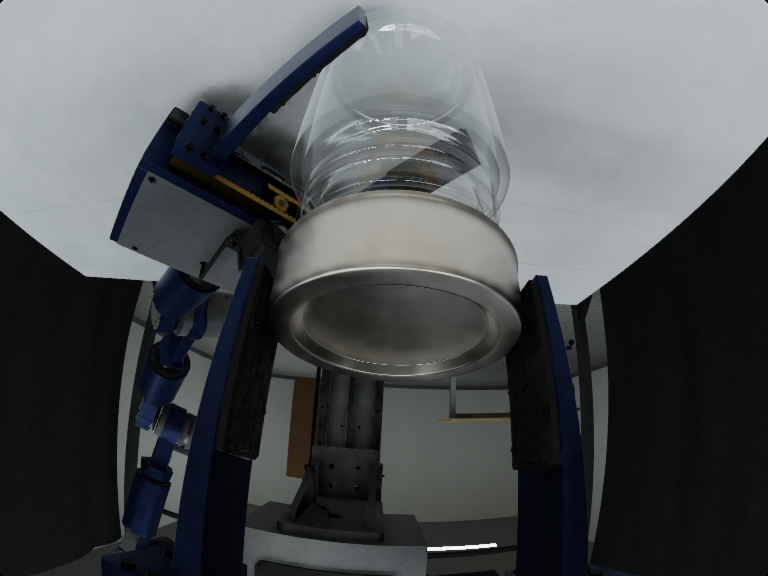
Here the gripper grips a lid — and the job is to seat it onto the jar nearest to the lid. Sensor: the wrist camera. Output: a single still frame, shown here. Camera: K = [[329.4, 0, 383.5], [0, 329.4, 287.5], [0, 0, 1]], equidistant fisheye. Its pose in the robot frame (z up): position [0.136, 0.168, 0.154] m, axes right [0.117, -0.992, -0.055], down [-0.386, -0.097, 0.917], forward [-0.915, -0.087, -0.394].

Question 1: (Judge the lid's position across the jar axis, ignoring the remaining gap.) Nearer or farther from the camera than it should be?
farther
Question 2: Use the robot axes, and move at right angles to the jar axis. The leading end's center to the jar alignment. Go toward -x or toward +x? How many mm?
+x, 6.0 mm
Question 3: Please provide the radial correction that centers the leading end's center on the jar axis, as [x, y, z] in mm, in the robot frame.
[6.0, 1.1, 0.0]
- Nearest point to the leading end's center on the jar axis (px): (396, 273)
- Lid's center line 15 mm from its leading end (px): (395, 326)
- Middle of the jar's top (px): (397, 246)
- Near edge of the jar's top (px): (399, 178)
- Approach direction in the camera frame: [0.05, -0.92, 0.39]
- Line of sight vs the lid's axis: 55°
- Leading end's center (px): (396, 282)
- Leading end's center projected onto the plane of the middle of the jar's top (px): (398, 256)
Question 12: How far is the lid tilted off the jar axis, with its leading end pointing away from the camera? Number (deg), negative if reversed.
10
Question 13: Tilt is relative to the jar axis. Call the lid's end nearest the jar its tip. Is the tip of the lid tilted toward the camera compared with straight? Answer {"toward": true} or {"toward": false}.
{"toward": false}
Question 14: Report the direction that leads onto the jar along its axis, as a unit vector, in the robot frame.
[0.00, 0.00, -1.00]
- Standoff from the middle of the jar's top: 9.1 mm
